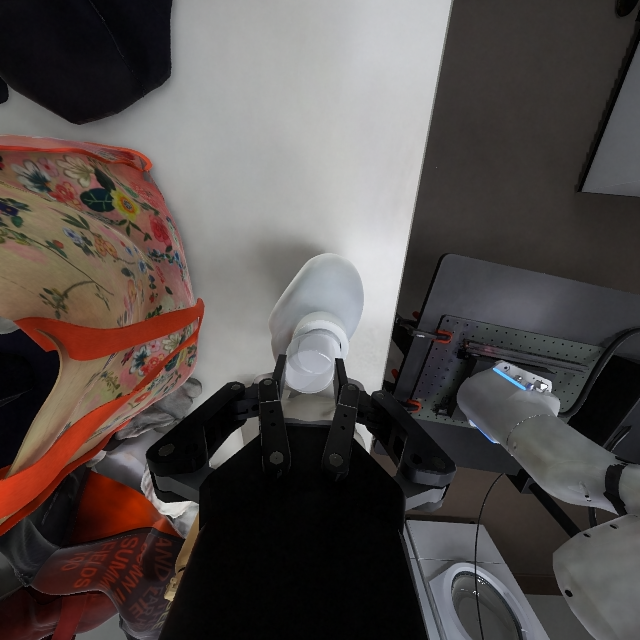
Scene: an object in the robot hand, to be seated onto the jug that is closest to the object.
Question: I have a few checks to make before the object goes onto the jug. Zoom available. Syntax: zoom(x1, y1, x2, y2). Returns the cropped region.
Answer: zoom(250, 270, 360, 380)
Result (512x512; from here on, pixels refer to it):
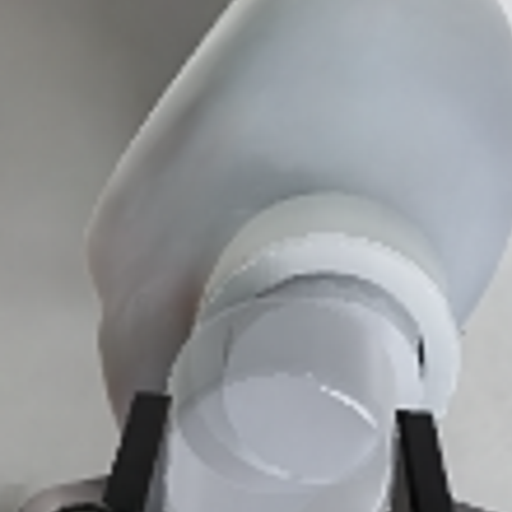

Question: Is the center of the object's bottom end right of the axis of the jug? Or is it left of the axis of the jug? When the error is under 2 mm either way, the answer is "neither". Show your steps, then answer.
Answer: Leading end at [282, 398], jug at [322, 391]
Gap along the axis ≈ 3.3 mm
Pushed straight on, it lands at [283, 391]
Its miss has a component of 39.2 px left
Scale that way ≈ 5.02 px/mm
Offset = 39.2 / 5.02 = 7.8 mm
Final answer: left

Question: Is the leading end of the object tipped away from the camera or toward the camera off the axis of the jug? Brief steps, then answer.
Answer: If it were straight, the object would be seen about 27° from end-on
It's seen about 31° from end-on
Its tail end leans 31 - 27 = 4° away from the camera, so its leading end points toward the camera
Final answer: toward

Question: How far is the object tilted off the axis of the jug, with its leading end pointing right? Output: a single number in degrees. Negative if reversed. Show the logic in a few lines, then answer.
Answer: Leading end at [282, 398]
20 mm back along its center line: [279, 457]
If it were straight, that would be at [279, 450]
The difference has a component of 0.8 px right
At about 5.59 px/mm, that's 0.8 / 5.59 = 0.1 mm
Its tail end leans asin(0.1 / 20) = 0° that way
Final answer: 0

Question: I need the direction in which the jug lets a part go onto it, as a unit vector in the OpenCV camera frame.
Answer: [0.00, -0.32, 0.95]

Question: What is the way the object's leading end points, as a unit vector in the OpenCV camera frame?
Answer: [-0.01, -0.39, 0.92]
